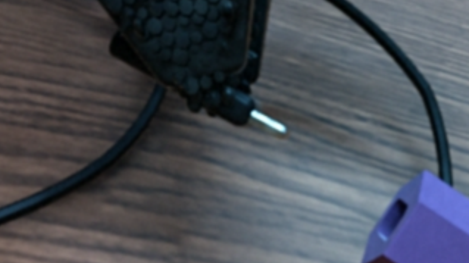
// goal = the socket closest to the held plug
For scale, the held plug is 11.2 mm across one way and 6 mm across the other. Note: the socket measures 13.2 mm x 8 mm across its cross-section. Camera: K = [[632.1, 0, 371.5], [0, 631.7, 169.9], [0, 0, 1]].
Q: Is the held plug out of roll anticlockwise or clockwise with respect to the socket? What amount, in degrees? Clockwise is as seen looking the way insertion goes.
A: Anticlockwise, 0.3°
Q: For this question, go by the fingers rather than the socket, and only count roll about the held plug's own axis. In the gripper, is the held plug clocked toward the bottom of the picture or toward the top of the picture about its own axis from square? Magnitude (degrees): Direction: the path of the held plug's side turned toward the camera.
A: Down, 0.9°
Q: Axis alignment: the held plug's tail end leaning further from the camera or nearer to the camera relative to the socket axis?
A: Further
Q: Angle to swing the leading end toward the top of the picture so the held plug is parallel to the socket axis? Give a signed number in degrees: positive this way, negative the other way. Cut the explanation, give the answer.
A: -4.1
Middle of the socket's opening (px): [392, 218]
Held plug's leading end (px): [287, 136]
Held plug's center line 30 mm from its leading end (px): [145, 56]
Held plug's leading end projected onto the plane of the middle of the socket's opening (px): [398, 208]
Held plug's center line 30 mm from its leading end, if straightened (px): [146, 42]
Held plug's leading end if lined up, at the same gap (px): [281, 145]
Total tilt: 8.1°
